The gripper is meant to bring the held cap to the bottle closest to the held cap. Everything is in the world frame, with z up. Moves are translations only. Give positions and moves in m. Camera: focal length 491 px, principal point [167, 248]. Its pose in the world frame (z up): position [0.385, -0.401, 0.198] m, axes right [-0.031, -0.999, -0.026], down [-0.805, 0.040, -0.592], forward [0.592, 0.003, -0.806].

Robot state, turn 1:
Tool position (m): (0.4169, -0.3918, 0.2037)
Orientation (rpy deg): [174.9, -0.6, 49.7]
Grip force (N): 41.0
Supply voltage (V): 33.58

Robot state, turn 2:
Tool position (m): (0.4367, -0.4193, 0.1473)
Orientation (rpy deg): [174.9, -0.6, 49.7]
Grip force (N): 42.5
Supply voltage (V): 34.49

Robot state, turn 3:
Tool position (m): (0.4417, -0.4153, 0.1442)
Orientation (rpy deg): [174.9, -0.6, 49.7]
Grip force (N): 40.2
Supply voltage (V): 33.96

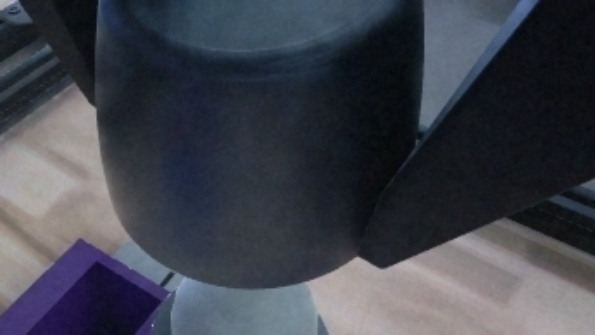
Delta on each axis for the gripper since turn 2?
(0.0050, 0.0040, -0.0031)

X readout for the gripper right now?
0.4417
